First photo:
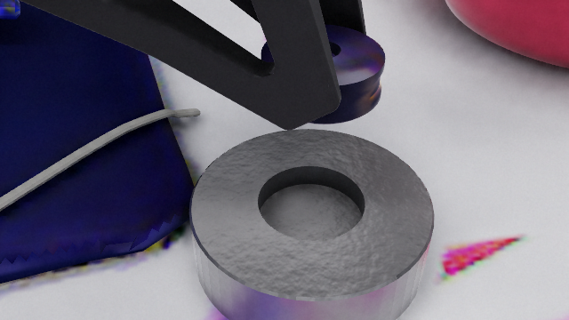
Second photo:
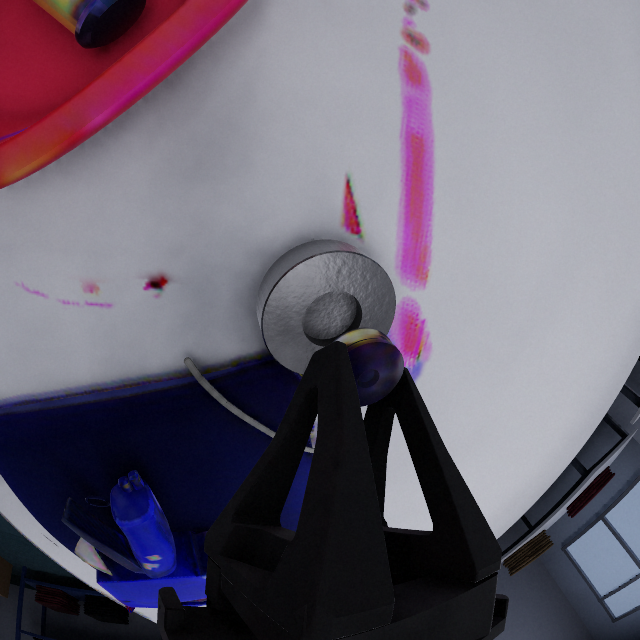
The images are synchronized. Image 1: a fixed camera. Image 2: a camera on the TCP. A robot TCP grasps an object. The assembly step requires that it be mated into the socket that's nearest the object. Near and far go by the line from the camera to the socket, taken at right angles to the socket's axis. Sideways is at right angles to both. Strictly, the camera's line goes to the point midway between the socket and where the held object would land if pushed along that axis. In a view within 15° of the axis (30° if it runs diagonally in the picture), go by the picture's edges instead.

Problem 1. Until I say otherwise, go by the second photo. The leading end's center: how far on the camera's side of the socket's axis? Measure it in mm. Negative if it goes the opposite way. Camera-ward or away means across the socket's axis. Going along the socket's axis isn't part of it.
2.5

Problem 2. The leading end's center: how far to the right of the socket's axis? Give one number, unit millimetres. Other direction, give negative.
-0.8
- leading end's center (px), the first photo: [320, 92]
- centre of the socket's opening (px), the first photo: [311, 200]
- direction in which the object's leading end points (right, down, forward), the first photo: [-0.01, 0.78, 0.62]
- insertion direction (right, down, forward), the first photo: [-0.01, 0.77, 0.64]
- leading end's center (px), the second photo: [356, 359]
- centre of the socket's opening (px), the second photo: [333, 320]
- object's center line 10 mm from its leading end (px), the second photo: [367, 376]
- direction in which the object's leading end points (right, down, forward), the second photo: [-0.26, -0.47, 0.84]
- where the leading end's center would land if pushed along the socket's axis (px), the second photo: [328, 317]
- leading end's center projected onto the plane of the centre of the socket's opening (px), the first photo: [315, 194]
